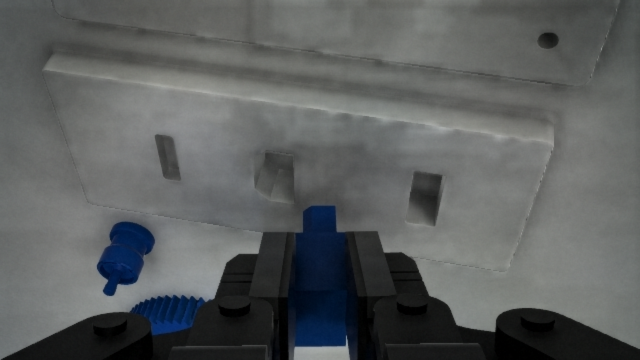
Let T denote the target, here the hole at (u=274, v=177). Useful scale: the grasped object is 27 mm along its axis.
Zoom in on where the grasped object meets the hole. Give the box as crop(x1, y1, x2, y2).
crop(170, 70, 440, 340)
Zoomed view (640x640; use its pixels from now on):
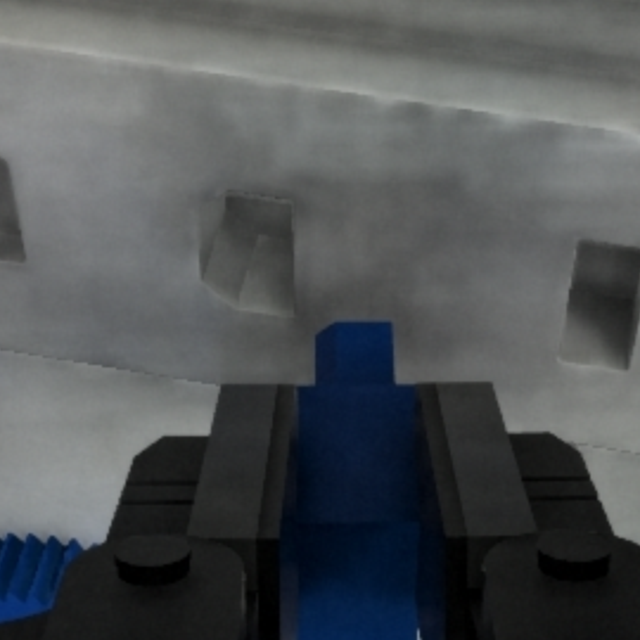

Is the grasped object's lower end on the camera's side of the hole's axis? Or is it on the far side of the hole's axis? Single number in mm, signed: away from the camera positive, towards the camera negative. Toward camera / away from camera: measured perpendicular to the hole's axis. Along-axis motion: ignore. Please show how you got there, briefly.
Leading end at [352, 376], hole at [246, 255]
Gap along the axis ≈ 8.4 mm
Pushed straight in, it lands at [367, 314]
Its miss has a component of 25.8 px away from the camera
Scale that way ≈ 5.96 px/mm
Offset = 25.8 / 5.96 = 4.3 mm
Answer: 4.3

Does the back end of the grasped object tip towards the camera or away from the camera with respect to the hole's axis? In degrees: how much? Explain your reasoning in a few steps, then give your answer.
If it were straight, the grasped object would be seen about 54° from end-on
It's seen about 48° from end-on
Its back end leans 54 - 48 = 6° towards the camera, so its leading end points away from the camera
Answer: towards, 6 degrees

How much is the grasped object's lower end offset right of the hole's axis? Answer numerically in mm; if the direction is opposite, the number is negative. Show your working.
Leading end at [352, 376], hole at [246, 255]
Gap along the axis ≈ 8.4 mm
Pushed straight in, it lands at [367, 314]
Its miss has a component of 132.5 px right
Scale that way ≈ 9.5 px/mm
Offset = 132.5 / 9.5 = 13.9 mm
Answer: 13.9

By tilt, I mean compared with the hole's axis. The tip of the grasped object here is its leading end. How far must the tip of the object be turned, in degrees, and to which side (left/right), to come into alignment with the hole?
11 degrees, right

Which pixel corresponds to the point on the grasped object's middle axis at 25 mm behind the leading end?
[357, 577]

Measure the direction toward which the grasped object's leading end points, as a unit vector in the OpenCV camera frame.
[-0.02, -0.70, 0.72]

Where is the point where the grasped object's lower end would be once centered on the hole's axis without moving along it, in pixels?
[227, 316]
